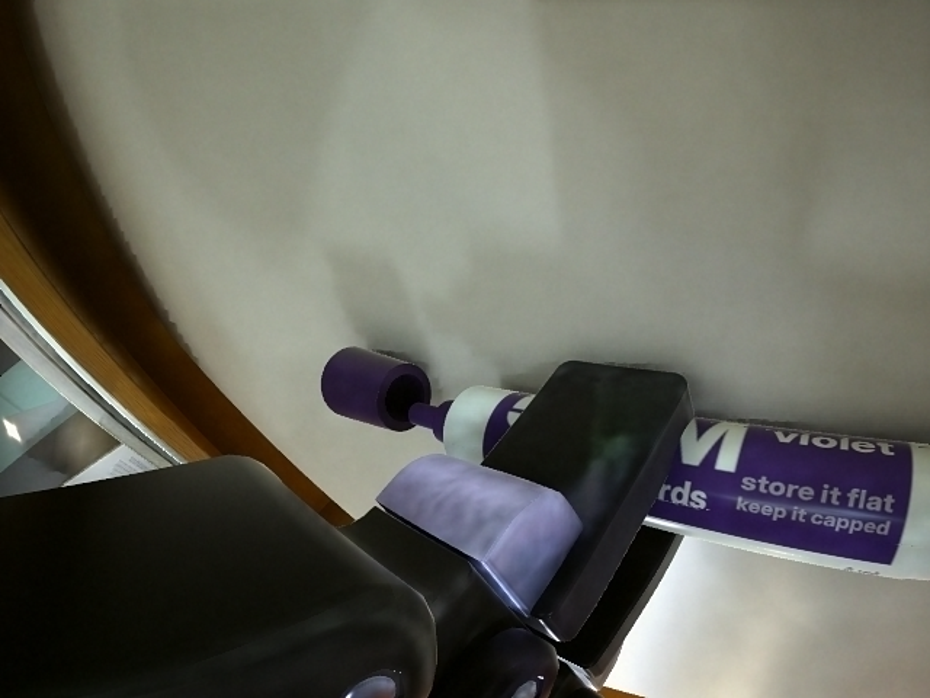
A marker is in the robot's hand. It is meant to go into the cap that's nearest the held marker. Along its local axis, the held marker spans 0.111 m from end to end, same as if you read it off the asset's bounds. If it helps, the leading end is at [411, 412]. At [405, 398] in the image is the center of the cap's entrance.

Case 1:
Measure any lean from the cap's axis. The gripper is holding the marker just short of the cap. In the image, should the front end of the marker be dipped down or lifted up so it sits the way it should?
up
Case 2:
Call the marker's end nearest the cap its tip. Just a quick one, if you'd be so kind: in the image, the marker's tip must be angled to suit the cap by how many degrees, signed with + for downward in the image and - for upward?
-2°
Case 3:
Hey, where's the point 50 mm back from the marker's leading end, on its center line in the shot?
[617, 461]
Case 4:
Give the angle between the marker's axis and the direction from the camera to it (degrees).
41 deg
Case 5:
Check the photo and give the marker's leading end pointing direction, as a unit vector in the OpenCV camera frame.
[-0.72, -0.07, 0.69]
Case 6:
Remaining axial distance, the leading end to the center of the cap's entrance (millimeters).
2.5 mm
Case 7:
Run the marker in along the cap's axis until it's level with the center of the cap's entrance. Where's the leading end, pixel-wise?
[404, 409]
